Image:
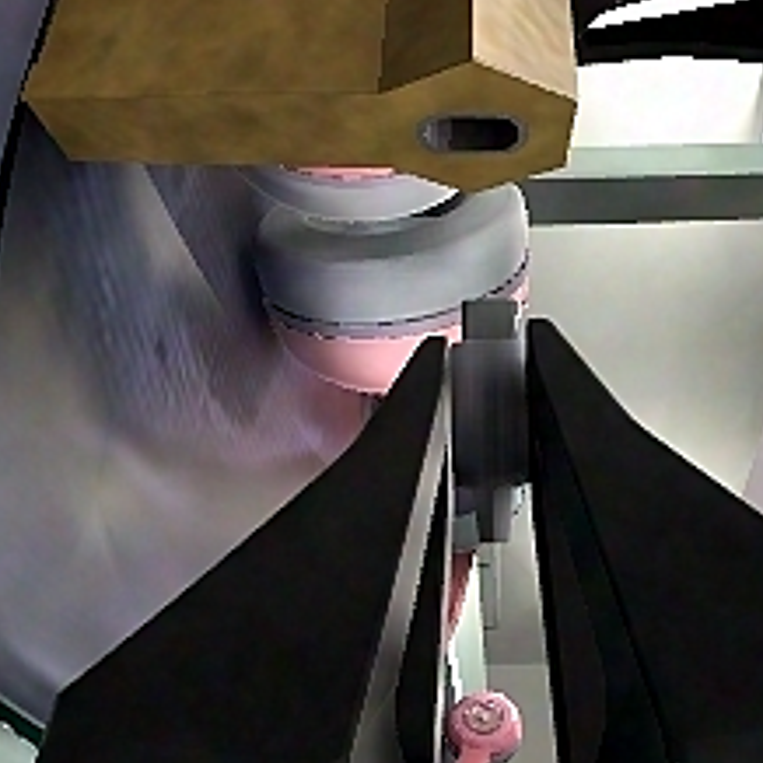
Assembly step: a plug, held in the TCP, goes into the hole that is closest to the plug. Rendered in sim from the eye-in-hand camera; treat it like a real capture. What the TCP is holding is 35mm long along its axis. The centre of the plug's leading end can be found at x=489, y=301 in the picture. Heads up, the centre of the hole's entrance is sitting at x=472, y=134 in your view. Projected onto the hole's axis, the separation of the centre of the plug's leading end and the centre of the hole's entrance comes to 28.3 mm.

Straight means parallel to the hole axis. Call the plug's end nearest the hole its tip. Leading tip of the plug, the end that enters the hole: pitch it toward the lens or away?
Away
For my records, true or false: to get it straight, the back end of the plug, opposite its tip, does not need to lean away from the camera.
True
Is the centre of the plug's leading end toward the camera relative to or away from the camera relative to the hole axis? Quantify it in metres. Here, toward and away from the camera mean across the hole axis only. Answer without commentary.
0.0018 m away
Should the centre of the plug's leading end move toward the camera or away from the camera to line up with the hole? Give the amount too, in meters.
0.0018 m toward
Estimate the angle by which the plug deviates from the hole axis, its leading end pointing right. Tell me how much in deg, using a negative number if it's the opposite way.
-1
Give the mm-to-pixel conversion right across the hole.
6.3
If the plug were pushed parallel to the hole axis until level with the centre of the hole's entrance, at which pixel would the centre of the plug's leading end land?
x=488, y=141
